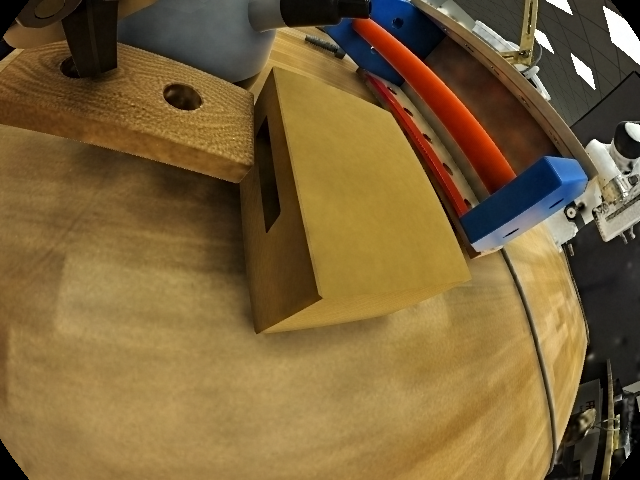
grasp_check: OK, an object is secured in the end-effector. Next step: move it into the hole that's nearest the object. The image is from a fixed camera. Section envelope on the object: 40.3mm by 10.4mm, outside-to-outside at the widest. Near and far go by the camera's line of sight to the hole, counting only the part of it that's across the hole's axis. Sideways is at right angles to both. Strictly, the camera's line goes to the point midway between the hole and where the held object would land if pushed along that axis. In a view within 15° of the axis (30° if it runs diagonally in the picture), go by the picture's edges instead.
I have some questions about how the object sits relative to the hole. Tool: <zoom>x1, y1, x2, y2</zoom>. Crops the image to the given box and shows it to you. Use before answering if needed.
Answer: <zoom>0, 10, 290, 300</zoom>
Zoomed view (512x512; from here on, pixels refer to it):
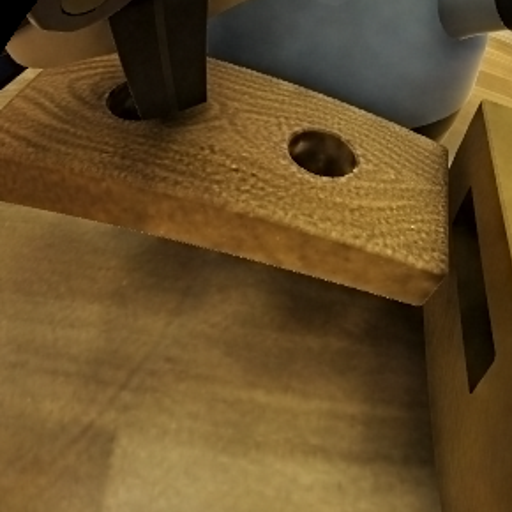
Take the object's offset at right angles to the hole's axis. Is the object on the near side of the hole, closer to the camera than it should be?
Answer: No
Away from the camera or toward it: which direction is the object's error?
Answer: Away from the camera.
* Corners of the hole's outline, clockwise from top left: (471, 183), (496, 358), (469, 396), (451, 224)
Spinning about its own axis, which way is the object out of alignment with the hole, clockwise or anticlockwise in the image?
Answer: It's out clockwise.
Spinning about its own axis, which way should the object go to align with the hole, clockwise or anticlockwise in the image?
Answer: It should go anticlockwise.
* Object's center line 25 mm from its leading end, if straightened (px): (314, 198)
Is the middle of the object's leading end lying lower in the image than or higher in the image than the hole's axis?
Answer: Higher
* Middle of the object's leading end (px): (436, 218)
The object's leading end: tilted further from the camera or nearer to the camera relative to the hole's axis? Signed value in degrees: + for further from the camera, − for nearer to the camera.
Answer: 7
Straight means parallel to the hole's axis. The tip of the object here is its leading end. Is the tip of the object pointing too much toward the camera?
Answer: No
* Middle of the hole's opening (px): (468, 277)
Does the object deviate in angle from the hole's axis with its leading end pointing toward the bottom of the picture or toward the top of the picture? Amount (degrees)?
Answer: 10 deg down
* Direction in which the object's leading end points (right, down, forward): [0.73, 0.16, 0.66]
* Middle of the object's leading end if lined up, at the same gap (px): (445, 273)
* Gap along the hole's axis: 4.3 mm
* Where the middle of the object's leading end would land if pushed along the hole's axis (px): (456, 222)
